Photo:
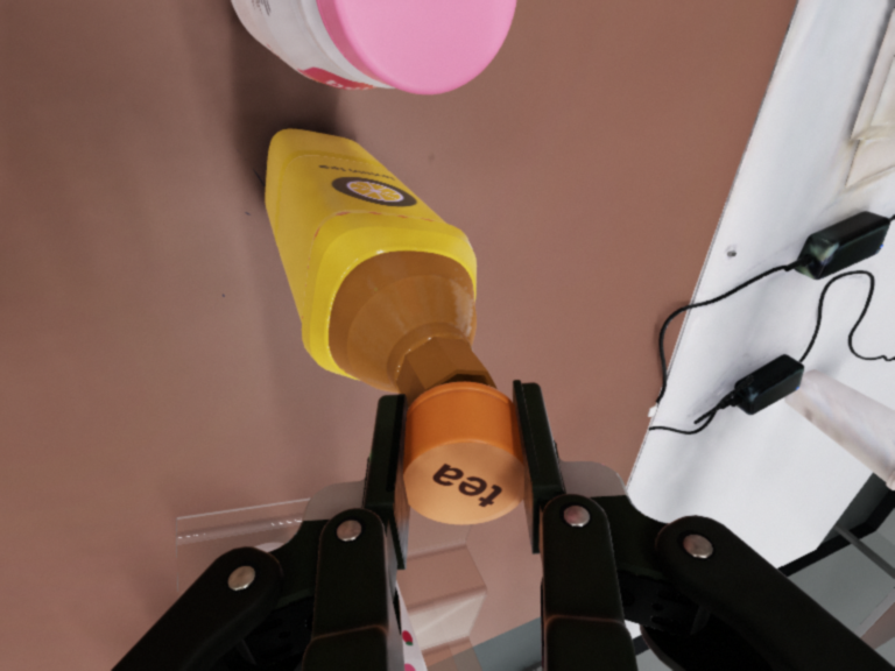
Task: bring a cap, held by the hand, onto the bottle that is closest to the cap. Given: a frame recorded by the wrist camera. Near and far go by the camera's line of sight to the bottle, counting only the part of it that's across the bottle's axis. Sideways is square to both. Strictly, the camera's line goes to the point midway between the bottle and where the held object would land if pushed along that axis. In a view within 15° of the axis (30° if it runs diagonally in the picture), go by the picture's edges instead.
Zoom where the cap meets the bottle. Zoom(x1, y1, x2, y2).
zoom(350, 330, 540, 520)
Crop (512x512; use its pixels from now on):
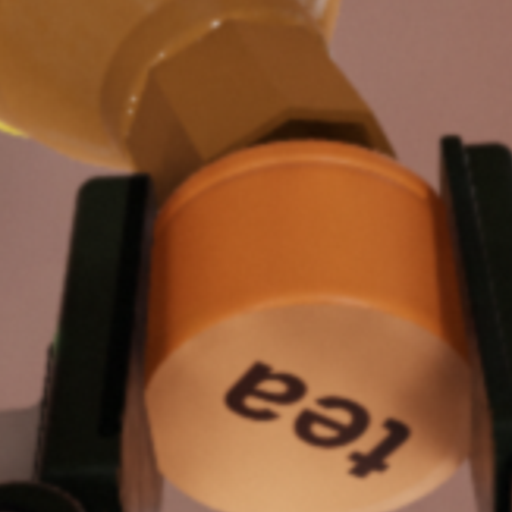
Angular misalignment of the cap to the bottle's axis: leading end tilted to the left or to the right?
right
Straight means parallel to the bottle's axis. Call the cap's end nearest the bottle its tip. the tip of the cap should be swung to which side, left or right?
left
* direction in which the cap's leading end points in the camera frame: [-0.01, -0.57, 0.82]
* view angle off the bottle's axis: 48 deg
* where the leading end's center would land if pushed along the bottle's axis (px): [277, 212]
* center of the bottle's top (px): [292, 204]
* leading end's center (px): [302, 252]
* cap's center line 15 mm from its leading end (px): [308, 371]
